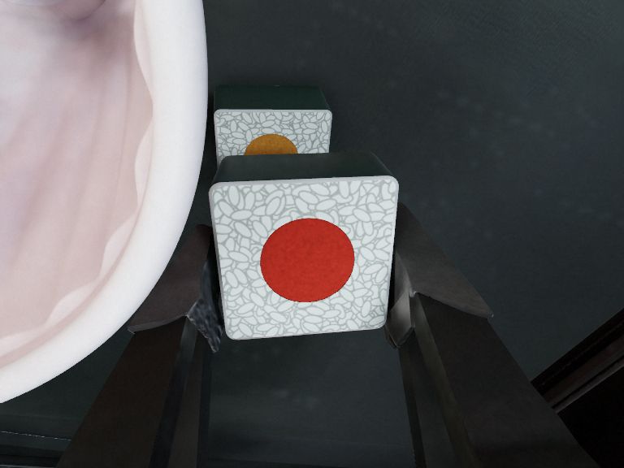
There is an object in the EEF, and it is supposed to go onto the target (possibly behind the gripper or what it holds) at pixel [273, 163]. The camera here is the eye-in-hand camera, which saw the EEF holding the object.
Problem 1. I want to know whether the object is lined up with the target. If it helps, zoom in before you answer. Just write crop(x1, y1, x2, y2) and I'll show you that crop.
crop(100, 0, 430, 330)
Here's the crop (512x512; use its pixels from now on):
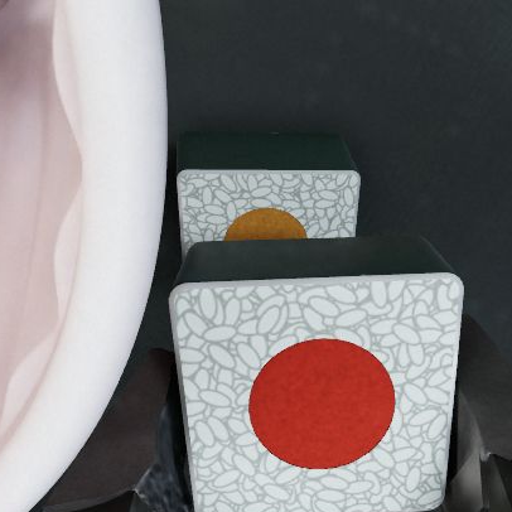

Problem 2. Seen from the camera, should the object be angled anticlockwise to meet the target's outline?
No

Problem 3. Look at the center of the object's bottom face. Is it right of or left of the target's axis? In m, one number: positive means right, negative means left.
0.0042

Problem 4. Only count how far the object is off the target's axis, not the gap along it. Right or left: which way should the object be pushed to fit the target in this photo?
It should be pushed to the left.

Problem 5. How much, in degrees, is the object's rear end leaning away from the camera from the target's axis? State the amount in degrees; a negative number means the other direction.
-16

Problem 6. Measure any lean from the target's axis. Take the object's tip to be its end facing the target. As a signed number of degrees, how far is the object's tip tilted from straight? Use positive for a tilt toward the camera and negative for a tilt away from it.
-16°

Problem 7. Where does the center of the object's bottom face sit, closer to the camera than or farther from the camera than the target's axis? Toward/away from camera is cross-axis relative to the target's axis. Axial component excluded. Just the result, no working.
closer

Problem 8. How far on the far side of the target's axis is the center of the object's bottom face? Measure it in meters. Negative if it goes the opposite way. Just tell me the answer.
-0.0044

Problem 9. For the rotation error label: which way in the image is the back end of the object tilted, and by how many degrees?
Left, 3°

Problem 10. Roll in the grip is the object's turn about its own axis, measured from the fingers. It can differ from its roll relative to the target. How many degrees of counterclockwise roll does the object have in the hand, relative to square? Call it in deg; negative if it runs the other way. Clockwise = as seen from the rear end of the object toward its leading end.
-1

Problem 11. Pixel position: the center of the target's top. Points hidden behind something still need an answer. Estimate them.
(269, 254)

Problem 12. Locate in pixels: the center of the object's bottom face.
(312, 348)

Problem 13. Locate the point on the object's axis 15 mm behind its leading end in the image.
(317, 388)

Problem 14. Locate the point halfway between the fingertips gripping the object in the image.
(311, 334)

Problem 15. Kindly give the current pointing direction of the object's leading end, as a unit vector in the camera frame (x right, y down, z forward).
[-0.07, -0.40, 0.91]

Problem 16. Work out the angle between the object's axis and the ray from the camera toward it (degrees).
23

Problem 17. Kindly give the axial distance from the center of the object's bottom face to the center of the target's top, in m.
0.0400

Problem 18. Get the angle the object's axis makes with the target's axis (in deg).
16
